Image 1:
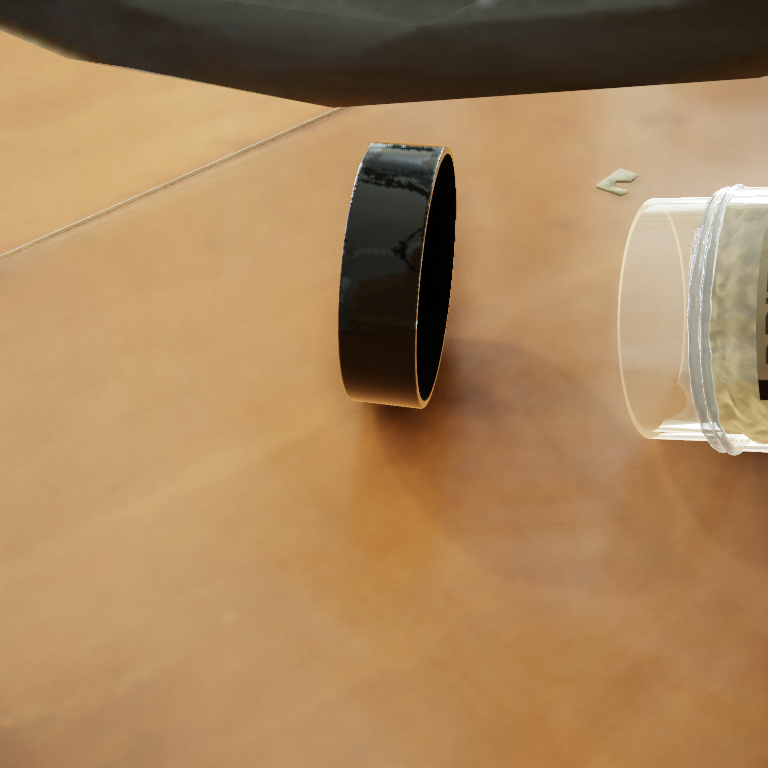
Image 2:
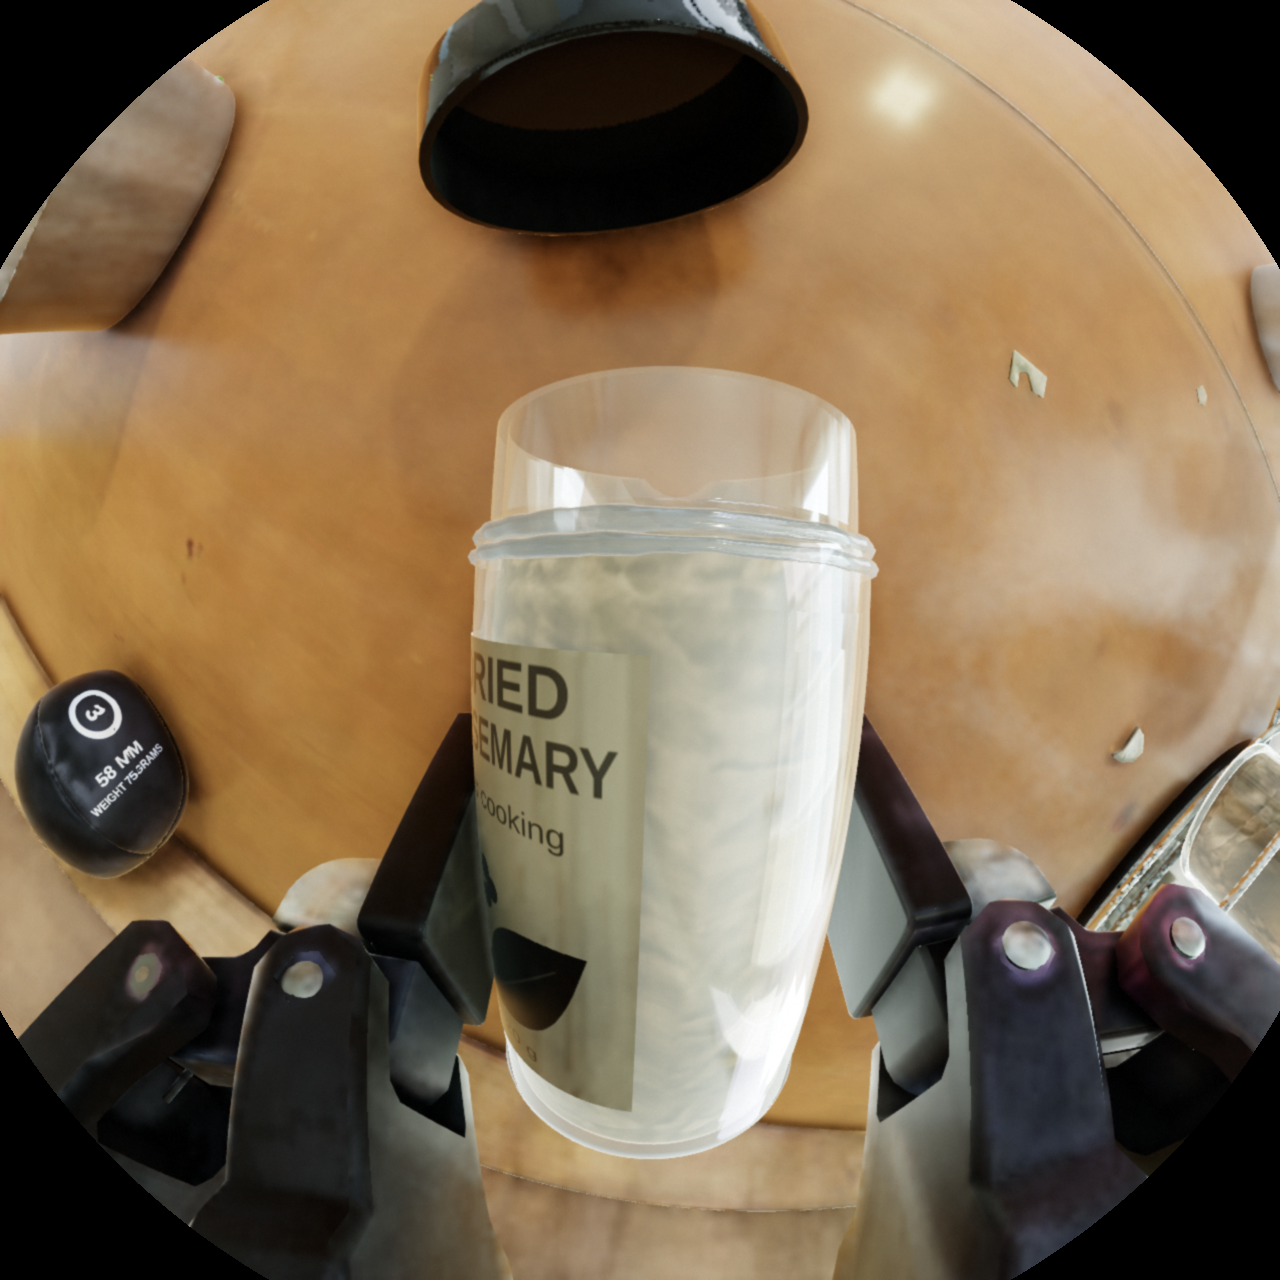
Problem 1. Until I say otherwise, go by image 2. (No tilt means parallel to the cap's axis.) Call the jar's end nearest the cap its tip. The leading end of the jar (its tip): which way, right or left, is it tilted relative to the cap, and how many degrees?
Right, 9.6°
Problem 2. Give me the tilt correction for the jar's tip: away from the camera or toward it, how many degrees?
Toward the camera, 14.9°
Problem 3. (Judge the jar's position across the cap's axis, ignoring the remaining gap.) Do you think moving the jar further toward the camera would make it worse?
No
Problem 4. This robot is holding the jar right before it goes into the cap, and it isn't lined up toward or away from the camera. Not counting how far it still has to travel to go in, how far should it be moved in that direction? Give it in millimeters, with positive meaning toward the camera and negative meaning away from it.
+4.7 mm
